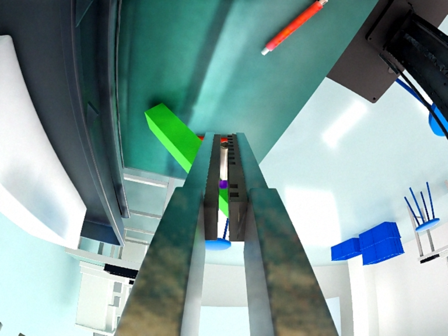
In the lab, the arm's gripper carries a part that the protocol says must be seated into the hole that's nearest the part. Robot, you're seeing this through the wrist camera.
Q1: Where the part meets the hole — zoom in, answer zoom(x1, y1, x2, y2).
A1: zoom(170, 120, 270, 220)
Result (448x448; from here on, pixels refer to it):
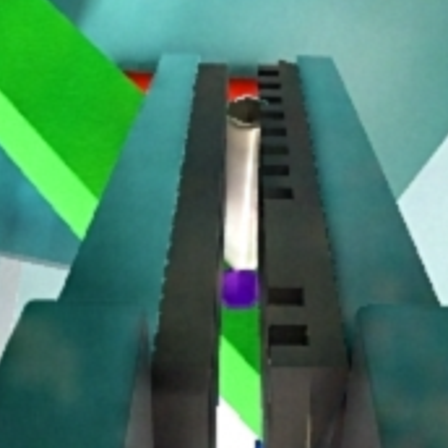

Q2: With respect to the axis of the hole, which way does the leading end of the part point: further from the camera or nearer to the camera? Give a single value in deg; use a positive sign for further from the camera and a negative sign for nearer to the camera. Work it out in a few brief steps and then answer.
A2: If it were straight, the part would be seen about 33° from end-on
It's seen about 35° from end-on
Its rear end leans 35 - 33 = 2° further from the camera, so its leading end points nearer to the camera
Answer: -2

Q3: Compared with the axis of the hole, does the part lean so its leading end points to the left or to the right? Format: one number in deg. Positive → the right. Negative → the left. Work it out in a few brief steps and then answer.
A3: Leading end at [244, 254]
20 mm back along its center line: [247, 119]
If it were straight, that would be at [248, 128]
The difference has a component of 0.9 px to the left
At about 11.62 px/mm, that's 0.9 / 11.62 = 0.1 mm
Its rear end leans asin(0.1 / 20) = 0° that way
Answer: 0

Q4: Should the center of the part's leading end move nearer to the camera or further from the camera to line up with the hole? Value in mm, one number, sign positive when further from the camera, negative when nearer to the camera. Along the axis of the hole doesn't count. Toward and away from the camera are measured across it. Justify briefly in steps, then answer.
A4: Leading end at [244, 254], hole at [238, 287]
Gap along the axis ≈ 14.5 mm
Pushed straight in, it lands at [241, 323]
Its miss has a component of 35.3 px nearer to the camera
Scale that way ≈ 7.52 px/mm
Offset = 35.3 / 7.52 = 4.7 mm
Answer: +4.7

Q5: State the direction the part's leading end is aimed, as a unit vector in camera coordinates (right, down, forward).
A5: [-0.01, 0.61, 0.79]
